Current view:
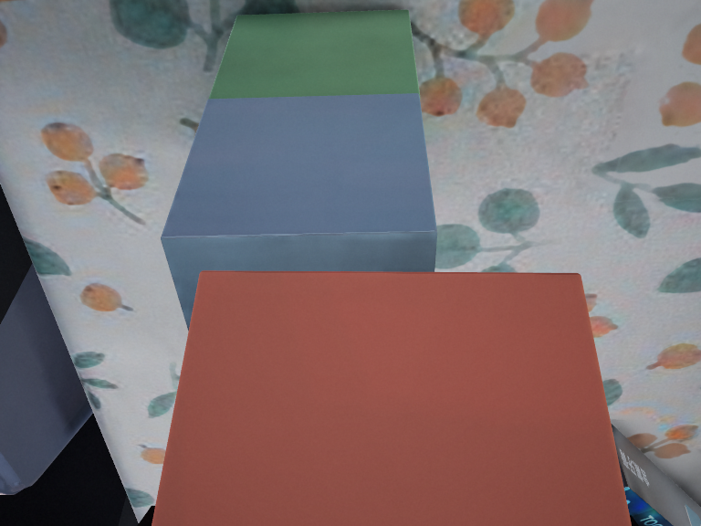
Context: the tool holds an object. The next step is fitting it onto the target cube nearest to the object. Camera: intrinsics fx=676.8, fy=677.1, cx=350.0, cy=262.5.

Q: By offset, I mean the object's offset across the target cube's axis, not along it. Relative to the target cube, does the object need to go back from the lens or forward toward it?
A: Back from the lens, 26.0 mm.
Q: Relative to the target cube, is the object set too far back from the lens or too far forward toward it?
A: Too far forward toward the lens, 26.0 mm.
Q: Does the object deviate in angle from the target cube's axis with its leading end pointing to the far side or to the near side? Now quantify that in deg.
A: near side, 11.6 deg
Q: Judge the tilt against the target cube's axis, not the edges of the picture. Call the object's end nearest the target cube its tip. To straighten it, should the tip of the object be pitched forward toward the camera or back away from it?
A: The tip should be pitched back away from the camera.
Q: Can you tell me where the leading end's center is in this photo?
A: (386,359)
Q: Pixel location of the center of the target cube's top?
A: (308,329)
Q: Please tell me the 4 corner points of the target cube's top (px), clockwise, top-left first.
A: (157,237), (439,231), (427,401), (208,404)
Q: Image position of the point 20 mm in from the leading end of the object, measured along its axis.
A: (386,445)
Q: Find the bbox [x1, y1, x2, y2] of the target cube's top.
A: [157, 231, 439, 404]
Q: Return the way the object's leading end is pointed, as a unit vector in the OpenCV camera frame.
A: [0.03, -0.81, 0.58]
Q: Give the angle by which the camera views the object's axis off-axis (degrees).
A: 62.5 deg
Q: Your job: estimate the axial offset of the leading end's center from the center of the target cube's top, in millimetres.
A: 31.2 mm
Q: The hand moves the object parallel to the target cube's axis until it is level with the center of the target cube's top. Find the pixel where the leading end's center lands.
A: (383,264)
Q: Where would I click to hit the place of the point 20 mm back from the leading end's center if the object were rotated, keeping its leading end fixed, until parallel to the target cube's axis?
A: (389,436)
